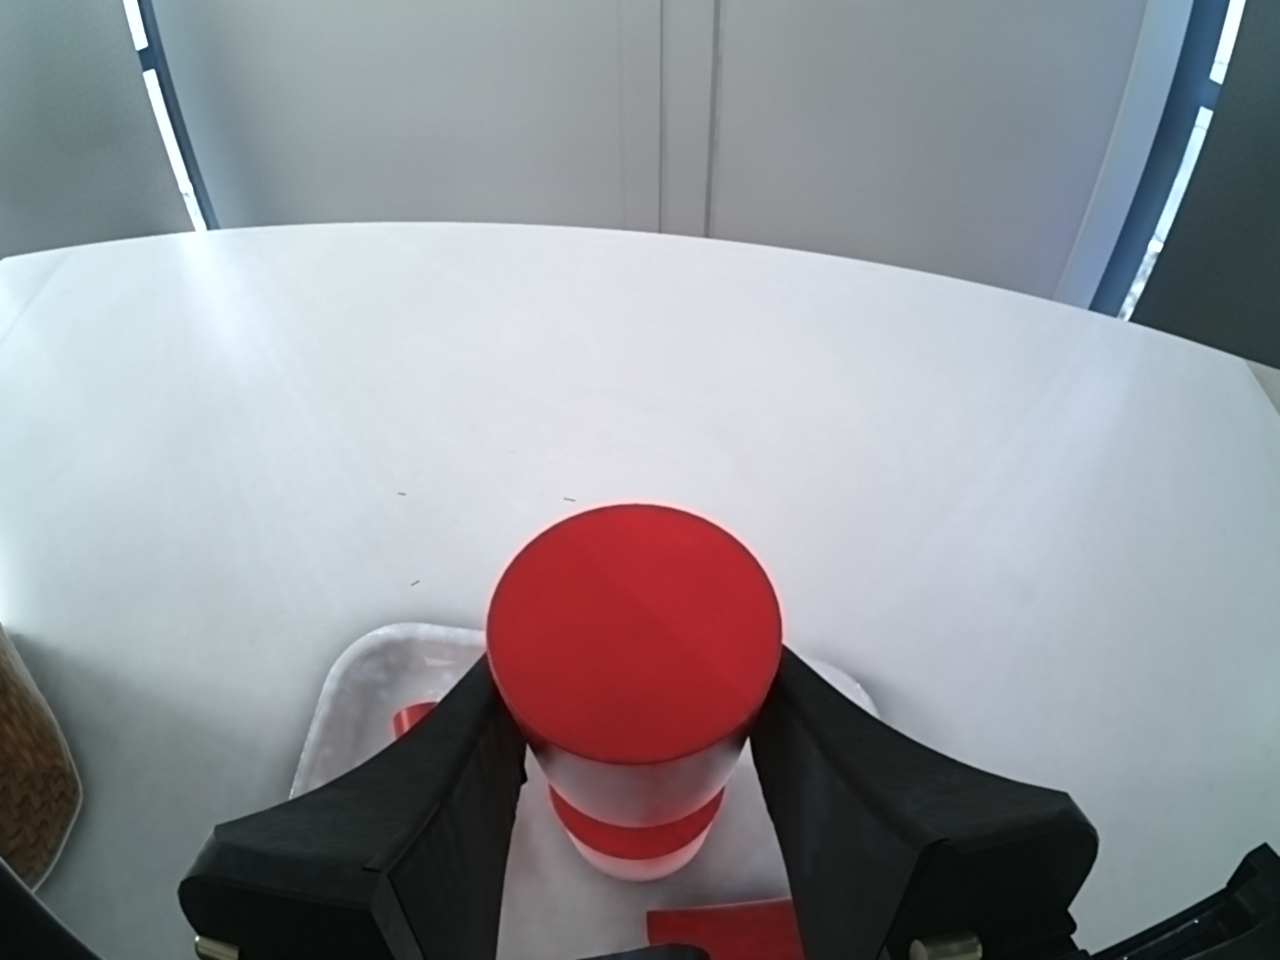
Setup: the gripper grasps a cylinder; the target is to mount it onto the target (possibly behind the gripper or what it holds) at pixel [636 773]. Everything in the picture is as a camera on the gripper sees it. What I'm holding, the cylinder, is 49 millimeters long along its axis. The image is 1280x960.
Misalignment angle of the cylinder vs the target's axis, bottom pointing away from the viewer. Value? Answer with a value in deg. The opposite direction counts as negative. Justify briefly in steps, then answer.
Bottom at [637, 726]
30 mm back along its center line: [635, 670]
If it were straight, that would be at [636, 668]
The difference has a component of 2.2 px toward the viewer
At about 5.14 px/mm, that's 2.2 / 5.14 = 0.4 mm
Its back end leans asin(0.4 / 30) = 1° that way, so its bottom points away from the viewer
Final answer: +1
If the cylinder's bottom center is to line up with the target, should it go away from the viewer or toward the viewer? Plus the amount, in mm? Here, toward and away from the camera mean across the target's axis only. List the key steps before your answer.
Bottom at [637, 726], target at [636, 773]
Gap along the axis ≈ 28.3 mm
Pushed straight on, it lands at [638, 763]
Its miss has a component of 9.8 px away from the viewer
Scale that way ≈ 3.7 px/mm
Offset = 9.8 / 3.7 = 2.6 mm
Final answer: Toward, 2.6 mm
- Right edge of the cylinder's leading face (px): [742, 720]
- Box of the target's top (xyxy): [548, 692, 725, 858]
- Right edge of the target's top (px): [726, 768]
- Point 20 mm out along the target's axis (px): [635, 749]
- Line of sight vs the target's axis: 16°
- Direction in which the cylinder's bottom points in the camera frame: [0.01, 0.65, 0.76]
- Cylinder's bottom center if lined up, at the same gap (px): [634, 737]
